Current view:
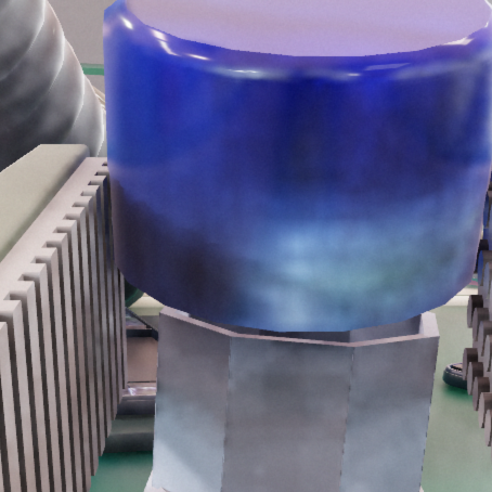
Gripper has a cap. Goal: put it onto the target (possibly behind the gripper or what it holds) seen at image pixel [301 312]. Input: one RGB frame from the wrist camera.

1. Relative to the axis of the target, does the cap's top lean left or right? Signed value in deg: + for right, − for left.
-1
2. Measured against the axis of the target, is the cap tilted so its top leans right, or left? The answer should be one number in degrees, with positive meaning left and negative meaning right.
1
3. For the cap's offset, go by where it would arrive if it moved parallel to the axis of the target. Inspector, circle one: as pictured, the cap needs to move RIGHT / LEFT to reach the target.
Right
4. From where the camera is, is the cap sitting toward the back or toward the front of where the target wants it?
front
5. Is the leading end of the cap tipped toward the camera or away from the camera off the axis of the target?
Away
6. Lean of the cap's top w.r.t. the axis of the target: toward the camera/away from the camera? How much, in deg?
Toward, 16°
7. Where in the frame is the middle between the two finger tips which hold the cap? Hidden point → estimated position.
[295, 278]
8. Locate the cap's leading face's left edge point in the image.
[111, 235]
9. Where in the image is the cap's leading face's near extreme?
[285, 332]
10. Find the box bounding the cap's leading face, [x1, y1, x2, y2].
[110, 176, 475, 331]
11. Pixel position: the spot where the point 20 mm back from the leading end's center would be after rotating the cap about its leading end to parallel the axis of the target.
[311, 13]
